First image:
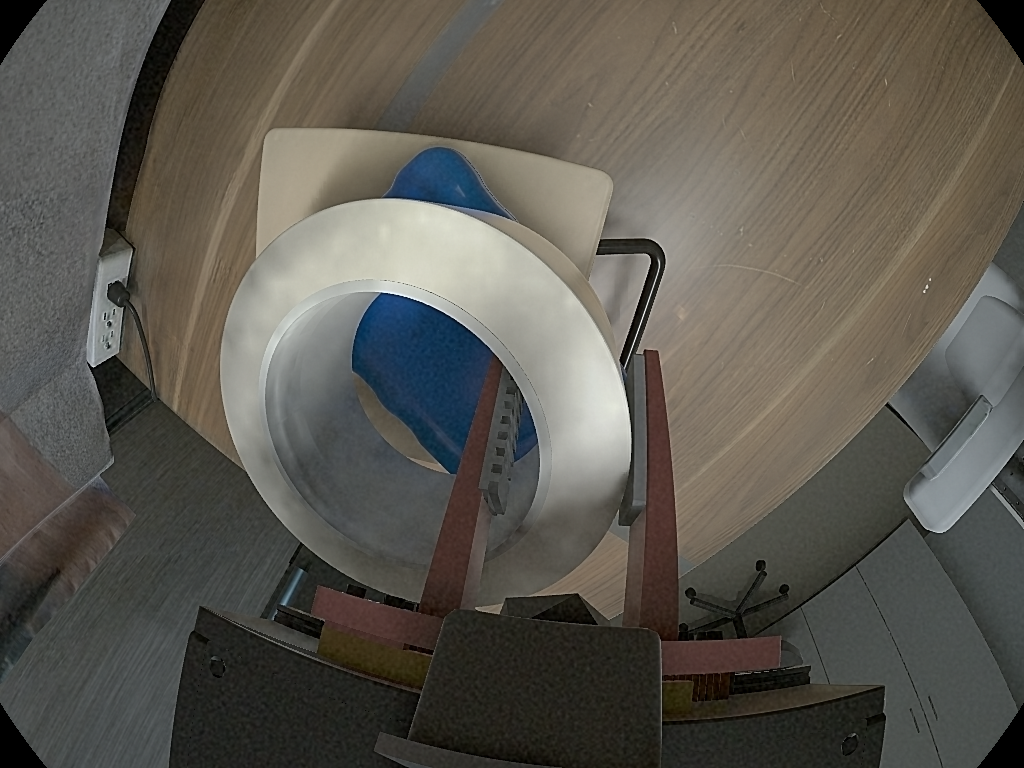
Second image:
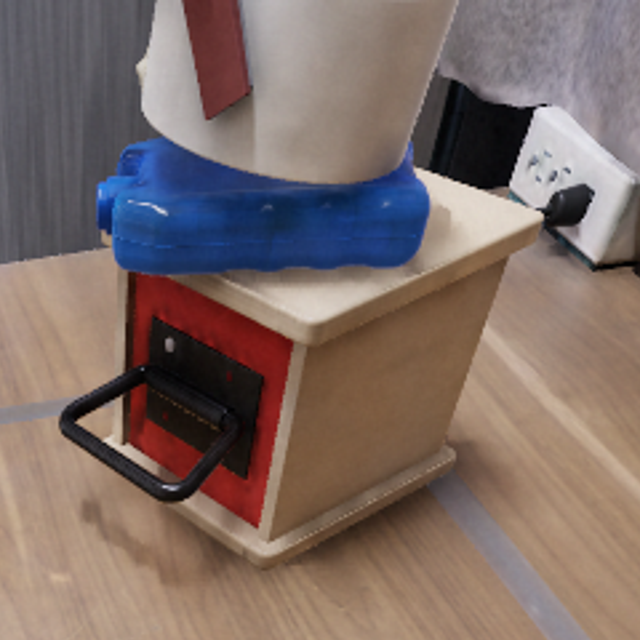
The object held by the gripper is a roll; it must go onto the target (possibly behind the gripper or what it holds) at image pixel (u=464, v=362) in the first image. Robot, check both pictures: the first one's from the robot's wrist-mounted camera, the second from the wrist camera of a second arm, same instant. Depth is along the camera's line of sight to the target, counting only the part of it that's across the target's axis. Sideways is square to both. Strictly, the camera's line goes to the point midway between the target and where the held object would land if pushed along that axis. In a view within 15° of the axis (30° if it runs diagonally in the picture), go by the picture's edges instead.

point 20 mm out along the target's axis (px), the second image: (277, 95)
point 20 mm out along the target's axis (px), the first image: (452, 388)
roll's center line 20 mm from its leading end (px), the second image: (286, 58)
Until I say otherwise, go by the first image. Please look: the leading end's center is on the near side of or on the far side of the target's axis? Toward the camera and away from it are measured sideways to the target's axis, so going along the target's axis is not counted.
far side
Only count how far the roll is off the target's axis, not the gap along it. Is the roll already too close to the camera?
No
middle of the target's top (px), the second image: (268, 161)
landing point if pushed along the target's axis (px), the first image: (453, 372)
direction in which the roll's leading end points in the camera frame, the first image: [0.18, -0.35, 0.92]
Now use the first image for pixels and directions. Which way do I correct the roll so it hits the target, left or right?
right
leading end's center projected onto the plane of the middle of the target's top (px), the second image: (265, 156)
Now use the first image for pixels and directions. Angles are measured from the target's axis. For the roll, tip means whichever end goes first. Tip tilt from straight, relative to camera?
3° away from the camera.
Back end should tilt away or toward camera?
away
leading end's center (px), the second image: (269, 126)
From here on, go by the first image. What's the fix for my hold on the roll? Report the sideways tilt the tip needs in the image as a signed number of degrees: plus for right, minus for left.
-8°
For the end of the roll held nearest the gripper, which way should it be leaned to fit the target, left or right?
right
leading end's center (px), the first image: (448, 383)
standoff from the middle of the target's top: 9 mm
